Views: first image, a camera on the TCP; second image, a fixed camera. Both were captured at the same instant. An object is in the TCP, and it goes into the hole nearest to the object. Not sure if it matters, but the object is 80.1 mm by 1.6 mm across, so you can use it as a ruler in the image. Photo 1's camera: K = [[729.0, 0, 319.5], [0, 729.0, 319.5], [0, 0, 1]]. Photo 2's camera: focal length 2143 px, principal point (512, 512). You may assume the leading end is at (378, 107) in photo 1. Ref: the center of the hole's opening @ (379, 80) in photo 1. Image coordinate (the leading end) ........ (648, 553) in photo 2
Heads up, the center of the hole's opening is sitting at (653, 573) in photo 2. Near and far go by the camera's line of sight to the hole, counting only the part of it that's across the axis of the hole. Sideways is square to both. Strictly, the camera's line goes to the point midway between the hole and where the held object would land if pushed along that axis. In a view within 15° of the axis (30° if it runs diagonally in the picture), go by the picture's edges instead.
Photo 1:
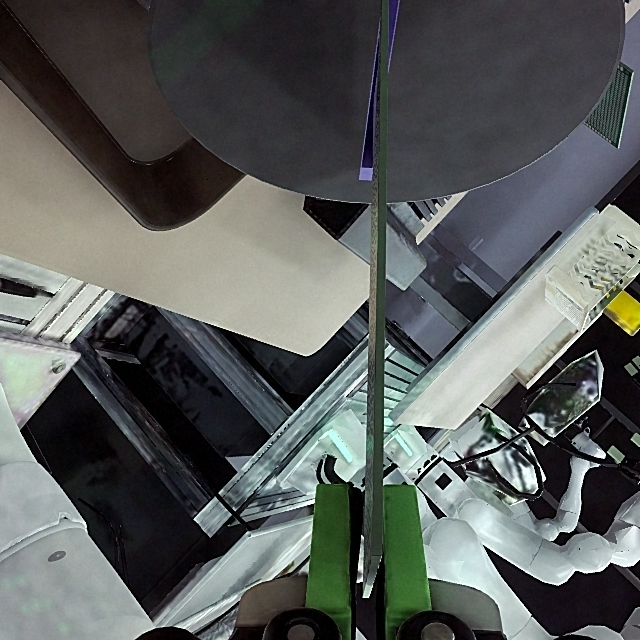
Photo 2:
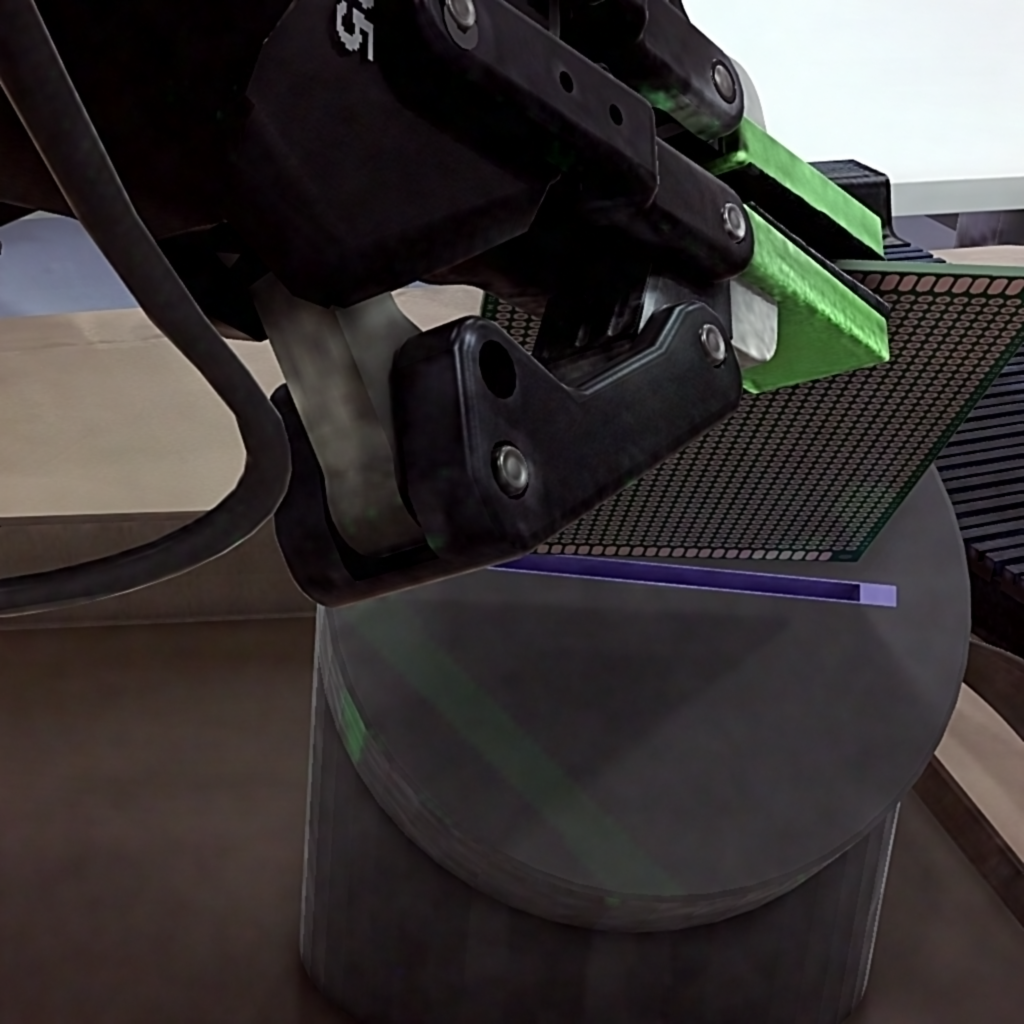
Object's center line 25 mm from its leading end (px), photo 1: (377, 184)
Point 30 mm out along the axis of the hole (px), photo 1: (378, 171)
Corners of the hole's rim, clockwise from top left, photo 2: (442, 544), (860, 584), (860, 601), (441, 562)
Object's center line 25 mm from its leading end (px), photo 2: (670, 507)
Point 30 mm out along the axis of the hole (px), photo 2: (683, 519)
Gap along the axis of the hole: 12 mm
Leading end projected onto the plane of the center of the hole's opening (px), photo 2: (637, 573)
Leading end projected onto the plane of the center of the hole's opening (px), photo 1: (379, 72)
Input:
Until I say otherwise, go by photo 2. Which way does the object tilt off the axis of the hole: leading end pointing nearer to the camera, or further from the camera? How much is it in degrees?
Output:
1° further
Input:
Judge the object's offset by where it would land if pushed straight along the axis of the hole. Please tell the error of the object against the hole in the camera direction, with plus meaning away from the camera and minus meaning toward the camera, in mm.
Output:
-2 mm
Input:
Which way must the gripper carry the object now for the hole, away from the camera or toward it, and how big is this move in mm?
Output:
Away from the camera, 2 mm.
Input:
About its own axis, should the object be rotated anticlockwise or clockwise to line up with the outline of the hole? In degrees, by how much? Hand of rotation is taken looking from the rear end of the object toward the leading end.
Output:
4° clockwise
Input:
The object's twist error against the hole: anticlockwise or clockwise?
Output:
The twist error is anticlockwise.
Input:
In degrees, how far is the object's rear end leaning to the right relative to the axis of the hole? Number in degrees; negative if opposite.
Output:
-1
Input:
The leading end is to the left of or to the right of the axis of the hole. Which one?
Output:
Left
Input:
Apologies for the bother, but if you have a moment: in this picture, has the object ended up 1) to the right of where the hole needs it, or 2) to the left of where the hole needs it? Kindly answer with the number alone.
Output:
2
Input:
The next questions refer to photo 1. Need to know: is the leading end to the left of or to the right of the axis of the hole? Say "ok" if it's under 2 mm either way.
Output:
ok
